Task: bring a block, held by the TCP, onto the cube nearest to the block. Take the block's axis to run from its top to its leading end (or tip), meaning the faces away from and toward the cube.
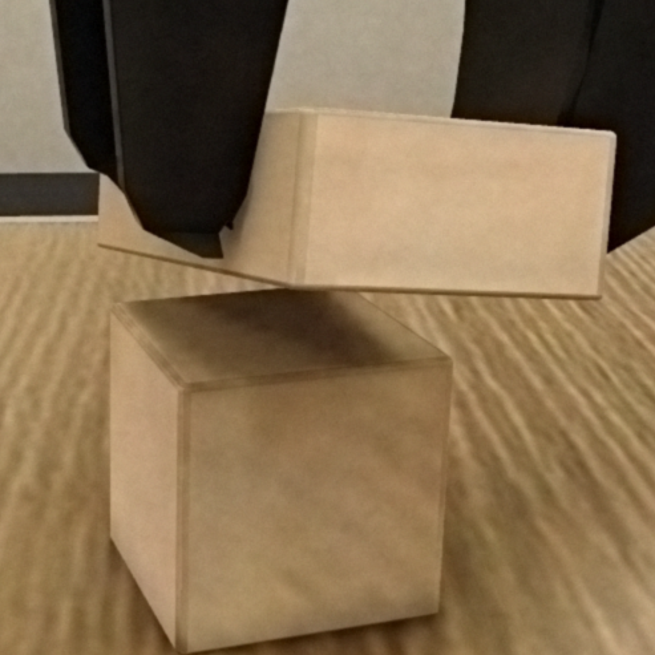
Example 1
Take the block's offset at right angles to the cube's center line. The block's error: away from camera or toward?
Toward the camera.
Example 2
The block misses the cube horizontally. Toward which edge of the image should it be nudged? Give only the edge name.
left
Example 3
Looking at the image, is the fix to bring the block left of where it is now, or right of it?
The fix is to bring it left.
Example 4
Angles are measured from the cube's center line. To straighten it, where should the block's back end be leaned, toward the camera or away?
It should be leaned toward the camera.
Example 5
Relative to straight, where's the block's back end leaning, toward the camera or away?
It's leaning away from the camera.
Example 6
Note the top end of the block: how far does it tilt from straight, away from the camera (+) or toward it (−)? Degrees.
12.3°
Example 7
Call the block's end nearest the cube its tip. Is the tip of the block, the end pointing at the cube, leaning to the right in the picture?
No
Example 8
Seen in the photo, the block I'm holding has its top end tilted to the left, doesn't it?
No
